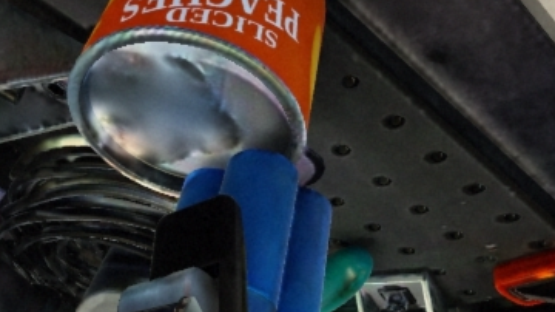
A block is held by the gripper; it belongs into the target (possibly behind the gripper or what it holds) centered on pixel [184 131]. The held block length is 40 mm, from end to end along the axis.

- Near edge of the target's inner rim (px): [197, 46]
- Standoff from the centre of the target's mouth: 1.8 mm
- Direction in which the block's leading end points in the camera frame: [0.22, -0.79, 0.57]
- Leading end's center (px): [257, 197]

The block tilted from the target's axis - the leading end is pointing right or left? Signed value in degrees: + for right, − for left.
0
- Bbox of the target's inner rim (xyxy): [80, 42, 290, 196]
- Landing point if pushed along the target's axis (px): [258, 192]
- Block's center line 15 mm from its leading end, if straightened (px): [248, 240]

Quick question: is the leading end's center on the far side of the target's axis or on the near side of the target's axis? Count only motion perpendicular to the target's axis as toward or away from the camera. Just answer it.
Far side

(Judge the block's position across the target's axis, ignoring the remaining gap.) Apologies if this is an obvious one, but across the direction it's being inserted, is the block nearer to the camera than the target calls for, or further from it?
further
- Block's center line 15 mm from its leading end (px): [247, 240]
